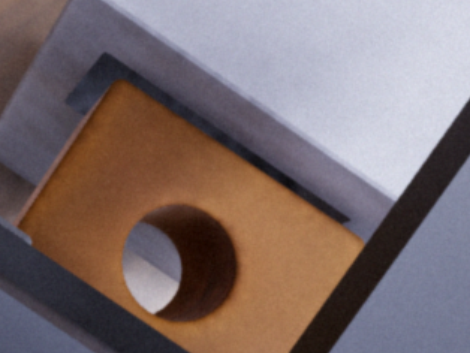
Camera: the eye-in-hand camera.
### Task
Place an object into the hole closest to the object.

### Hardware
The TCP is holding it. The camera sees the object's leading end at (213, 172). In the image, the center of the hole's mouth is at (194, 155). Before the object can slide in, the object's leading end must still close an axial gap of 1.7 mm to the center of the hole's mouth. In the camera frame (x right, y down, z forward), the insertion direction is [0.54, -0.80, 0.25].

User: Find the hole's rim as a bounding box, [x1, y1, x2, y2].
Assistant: [63, 50, 352, 240]
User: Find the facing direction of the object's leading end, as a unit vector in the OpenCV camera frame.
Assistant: [0.55, -0.81, 0.19]
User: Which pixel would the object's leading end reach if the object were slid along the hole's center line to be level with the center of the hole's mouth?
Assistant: (217, 164)
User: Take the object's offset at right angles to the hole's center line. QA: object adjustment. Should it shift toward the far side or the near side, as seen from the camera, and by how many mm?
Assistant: Far side, 2 mm
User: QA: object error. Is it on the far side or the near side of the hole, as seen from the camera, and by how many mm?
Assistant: Near side, 2 mm
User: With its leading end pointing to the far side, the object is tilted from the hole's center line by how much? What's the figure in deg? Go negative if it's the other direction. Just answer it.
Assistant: -3
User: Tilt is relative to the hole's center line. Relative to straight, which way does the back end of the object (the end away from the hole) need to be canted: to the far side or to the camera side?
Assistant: Camera side
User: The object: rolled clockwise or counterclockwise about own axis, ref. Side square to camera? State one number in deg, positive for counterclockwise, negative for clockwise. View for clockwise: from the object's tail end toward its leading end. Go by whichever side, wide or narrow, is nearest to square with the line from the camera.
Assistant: -10
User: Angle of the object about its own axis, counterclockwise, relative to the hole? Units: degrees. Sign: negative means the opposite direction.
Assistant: 2
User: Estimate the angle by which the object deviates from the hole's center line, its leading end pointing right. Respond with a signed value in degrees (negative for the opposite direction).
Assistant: 1
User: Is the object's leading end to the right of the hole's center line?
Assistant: yes
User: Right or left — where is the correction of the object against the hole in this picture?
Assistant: Left
